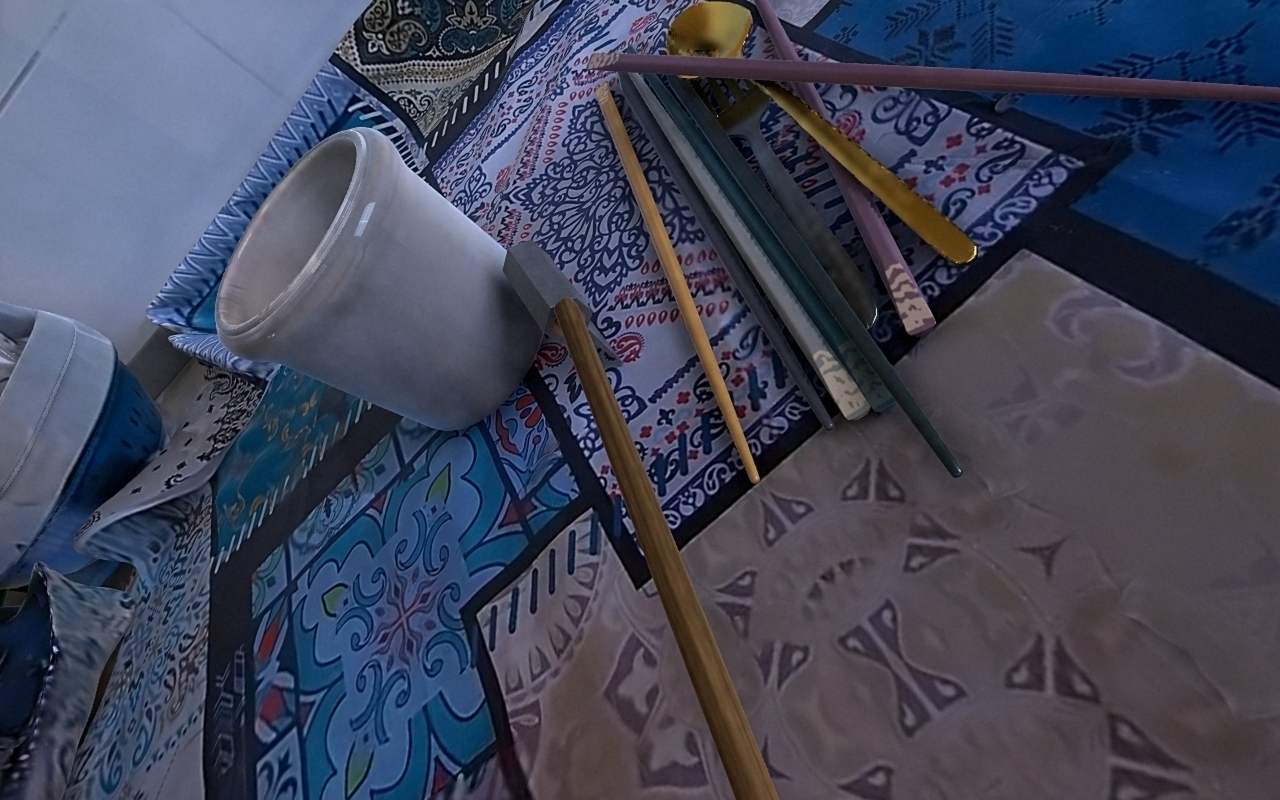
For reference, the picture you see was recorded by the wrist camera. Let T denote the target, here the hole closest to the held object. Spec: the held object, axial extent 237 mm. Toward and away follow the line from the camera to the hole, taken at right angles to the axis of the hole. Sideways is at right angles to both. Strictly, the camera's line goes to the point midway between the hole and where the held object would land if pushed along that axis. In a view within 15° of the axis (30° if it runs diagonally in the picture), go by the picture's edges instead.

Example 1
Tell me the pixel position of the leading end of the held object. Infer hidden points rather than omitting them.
[565, 306]

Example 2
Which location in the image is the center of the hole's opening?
[568, 321]

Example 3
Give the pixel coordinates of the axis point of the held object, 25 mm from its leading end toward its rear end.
[583, 352]

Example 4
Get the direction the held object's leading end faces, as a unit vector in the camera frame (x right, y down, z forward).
[-0.30, -0.67, 0.68]

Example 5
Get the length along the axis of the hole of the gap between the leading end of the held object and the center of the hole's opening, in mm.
3

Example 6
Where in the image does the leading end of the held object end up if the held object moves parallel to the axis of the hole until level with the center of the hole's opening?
[561, 301]

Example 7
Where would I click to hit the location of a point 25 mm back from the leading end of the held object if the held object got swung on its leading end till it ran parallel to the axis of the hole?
[596, 347]

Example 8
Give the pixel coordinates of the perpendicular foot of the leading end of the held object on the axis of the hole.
[572, 327]

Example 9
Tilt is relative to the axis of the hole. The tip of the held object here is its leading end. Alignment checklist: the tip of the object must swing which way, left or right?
left

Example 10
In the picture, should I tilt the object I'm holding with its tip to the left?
Yes

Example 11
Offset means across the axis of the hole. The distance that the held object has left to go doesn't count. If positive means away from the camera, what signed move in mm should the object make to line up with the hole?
+9 mm
